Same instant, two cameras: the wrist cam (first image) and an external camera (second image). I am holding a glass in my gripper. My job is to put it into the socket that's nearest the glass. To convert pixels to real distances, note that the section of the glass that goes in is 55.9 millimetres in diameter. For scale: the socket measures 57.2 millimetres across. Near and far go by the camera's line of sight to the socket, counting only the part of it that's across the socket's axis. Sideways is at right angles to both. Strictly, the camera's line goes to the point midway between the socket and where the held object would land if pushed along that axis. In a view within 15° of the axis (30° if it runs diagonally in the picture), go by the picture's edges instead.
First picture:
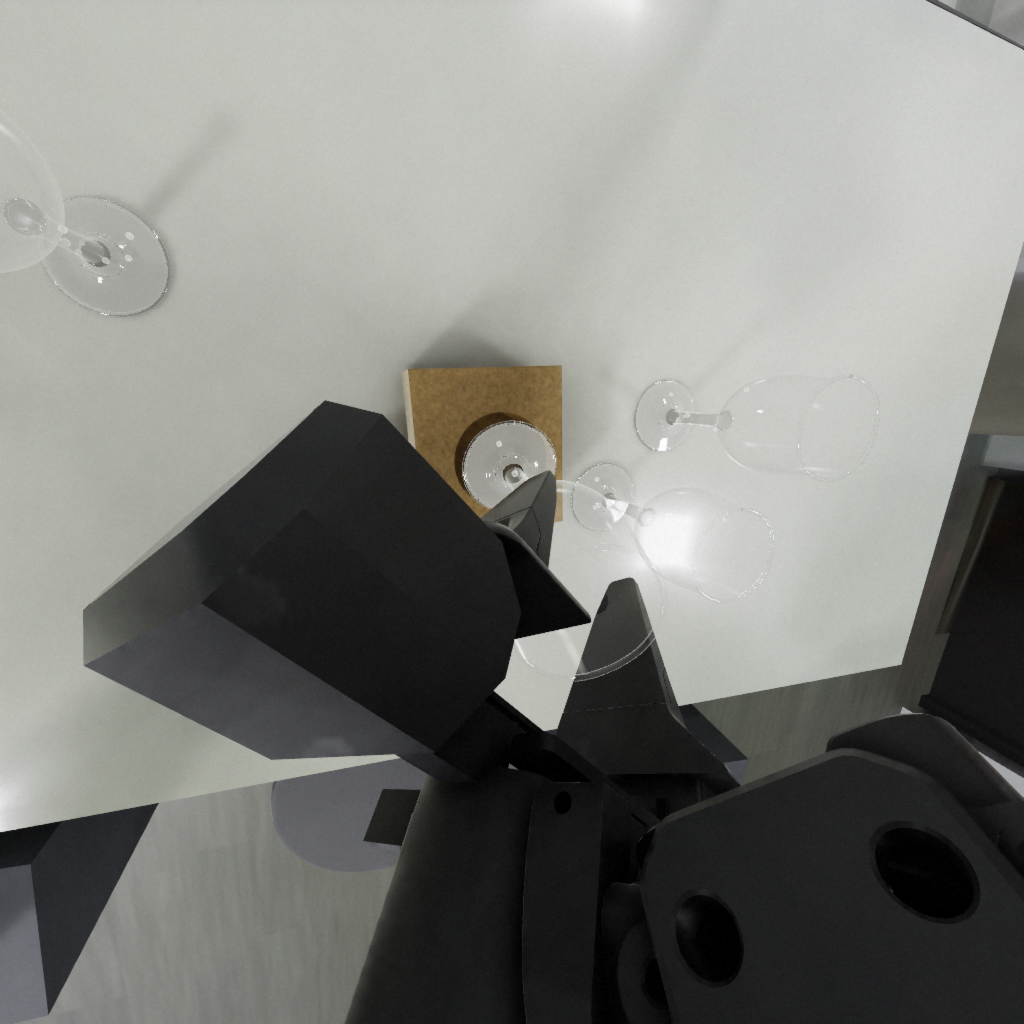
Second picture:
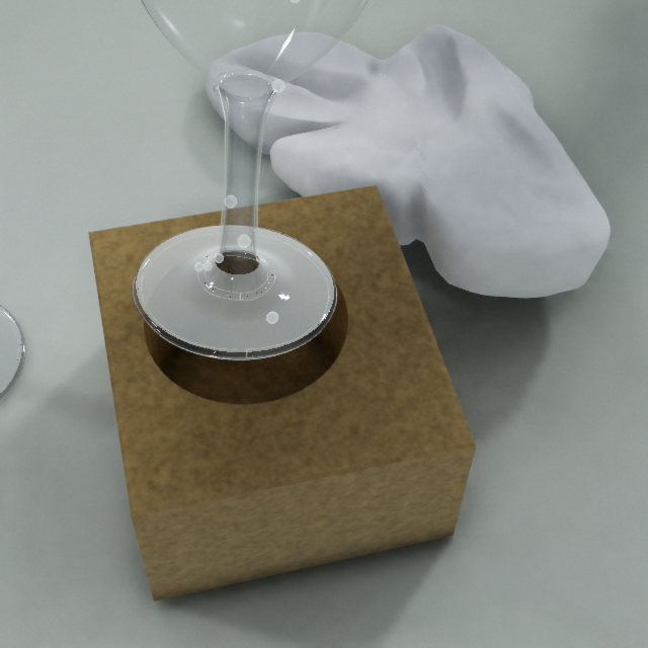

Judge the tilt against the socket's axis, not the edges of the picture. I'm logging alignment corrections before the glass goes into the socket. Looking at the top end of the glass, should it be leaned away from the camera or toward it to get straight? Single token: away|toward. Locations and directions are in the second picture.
toward
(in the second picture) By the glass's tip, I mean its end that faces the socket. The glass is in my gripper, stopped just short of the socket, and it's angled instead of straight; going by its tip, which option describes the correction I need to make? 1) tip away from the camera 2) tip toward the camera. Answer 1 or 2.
1
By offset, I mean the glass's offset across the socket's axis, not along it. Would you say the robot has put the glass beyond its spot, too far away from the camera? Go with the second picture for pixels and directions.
Yes
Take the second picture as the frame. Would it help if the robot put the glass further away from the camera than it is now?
No
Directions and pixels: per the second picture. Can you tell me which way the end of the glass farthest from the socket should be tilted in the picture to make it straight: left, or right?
Left
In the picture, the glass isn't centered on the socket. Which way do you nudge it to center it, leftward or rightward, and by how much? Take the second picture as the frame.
Rightward, 2.5 mm
